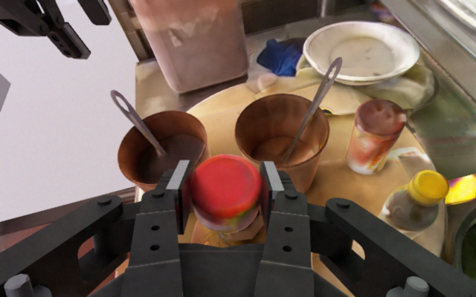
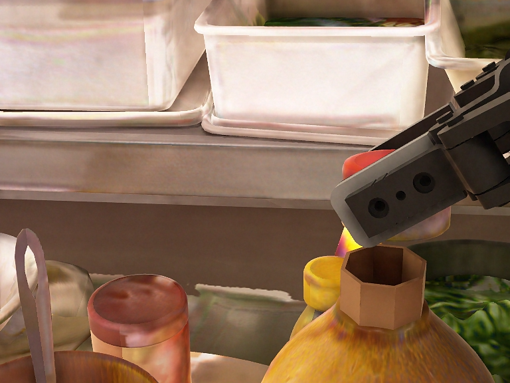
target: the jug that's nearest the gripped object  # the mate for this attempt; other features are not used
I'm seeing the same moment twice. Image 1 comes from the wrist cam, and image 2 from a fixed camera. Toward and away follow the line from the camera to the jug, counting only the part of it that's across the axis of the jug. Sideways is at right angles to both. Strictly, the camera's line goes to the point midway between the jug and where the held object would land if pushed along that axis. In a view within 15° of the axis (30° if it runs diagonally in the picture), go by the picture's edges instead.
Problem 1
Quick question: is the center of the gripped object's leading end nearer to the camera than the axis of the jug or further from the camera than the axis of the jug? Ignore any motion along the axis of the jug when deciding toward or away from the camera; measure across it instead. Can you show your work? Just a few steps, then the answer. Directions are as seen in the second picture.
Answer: The second picture: leading end at [395, 224], jug at [384, 264]
The first picture: leading end at [226, 202], jug at [237, 208]
Let g be the gap along the axis, d the offset away from the second picture's camera, and s the offset to the right in the second picture
s ≈ 3.2 mm
In the second picture it looks 13.4 mm out along the axis: 0.85 g + 0.52 d = 13.4
In the first picture it looks -4.6 mm across the axis (right is positive): 0.99 d - 0.13 s = -4.6
Solving: g = 18.4 mm, d = -4.2 mm
So: nearer
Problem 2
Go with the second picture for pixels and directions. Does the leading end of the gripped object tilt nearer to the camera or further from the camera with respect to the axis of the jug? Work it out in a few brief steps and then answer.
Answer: Leading end at [395, 224]
10 mm back along its center line: [396, 195]
If it were straight, that would be at [396, 197]
The difference has a component of 2.5 px further from the camera
At about 1.4 px/mm, that's 2.5 / 1.4 = 1.8 mm
Its back end leans asin(1.8 / 10) = 10° that way, so its leading end points nearer to the camera
So: nearer
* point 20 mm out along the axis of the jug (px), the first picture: [232, 193]
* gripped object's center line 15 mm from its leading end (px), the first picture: [226, 188]
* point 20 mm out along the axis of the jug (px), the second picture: [385, 213]
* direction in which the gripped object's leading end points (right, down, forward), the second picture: [0.02, 0.96, 0.29]
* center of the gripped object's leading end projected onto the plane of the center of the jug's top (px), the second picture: [393, 271]
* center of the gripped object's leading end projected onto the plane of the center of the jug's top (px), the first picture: [231, 215]
